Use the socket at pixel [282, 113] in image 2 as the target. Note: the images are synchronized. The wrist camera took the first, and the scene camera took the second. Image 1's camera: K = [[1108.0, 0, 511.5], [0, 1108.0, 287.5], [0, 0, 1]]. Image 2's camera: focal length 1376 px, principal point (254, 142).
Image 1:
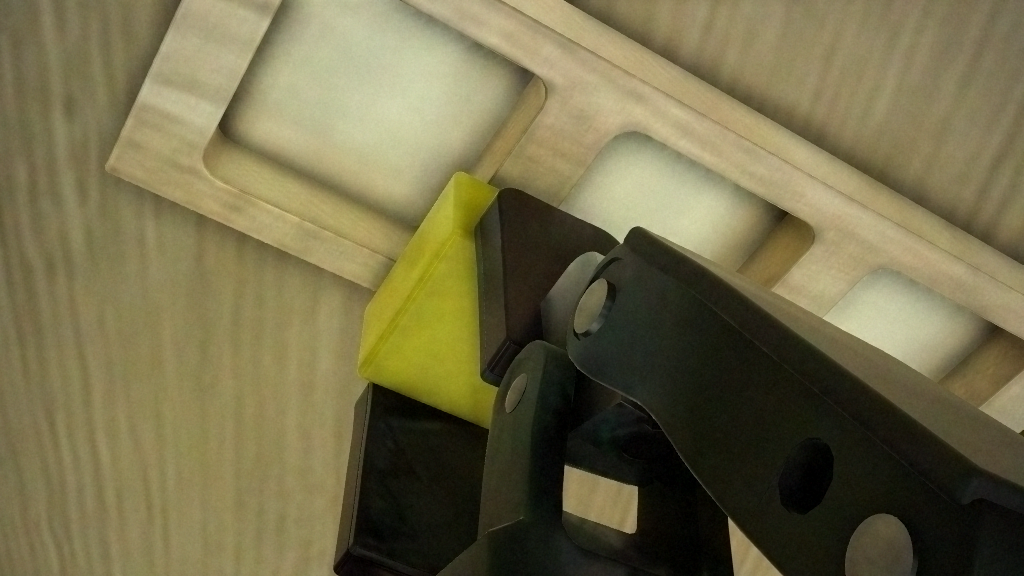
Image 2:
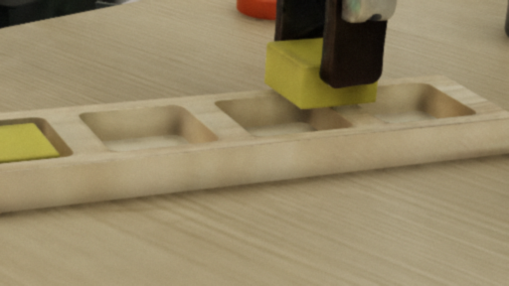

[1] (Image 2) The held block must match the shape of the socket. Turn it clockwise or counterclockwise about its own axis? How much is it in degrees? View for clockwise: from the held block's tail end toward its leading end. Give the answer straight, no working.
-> 1° clockwise

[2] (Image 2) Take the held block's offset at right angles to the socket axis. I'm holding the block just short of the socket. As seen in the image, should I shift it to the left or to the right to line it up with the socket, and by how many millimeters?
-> To the left, 12.7 mm

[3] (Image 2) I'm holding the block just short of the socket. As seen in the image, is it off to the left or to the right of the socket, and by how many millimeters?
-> To the right, 12.7 mm

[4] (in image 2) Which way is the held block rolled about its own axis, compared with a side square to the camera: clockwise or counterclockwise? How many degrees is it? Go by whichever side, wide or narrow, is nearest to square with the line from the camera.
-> 28° counterclockwise

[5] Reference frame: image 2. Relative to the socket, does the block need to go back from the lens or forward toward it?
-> Forward toward the lens, 22.6 mm.

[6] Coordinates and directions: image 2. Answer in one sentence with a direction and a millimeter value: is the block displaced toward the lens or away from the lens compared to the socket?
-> It is displaced 22.6 mm away from the lens.
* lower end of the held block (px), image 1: (493, 280)
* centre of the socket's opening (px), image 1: (652, 268)
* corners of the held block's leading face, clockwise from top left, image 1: (457, 166), (628, 249), (524, 378), (363, 309)
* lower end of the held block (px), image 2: (319, 93)
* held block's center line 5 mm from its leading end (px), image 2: (320, 80)
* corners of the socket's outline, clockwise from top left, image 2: (210, 100), (308, 92), (357, 126), (254, 137)
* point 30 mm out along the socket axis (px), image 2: (288, 32)
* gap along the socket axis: 1.1 mm
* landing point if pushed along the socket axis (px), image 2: (319, 96)
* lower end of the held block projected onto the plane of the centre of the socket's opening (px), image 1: (493, 276)

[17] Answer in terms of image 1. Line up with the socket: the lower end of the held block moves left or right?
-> right

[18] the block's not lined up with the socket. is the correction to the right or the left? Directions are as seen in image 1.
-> to the right
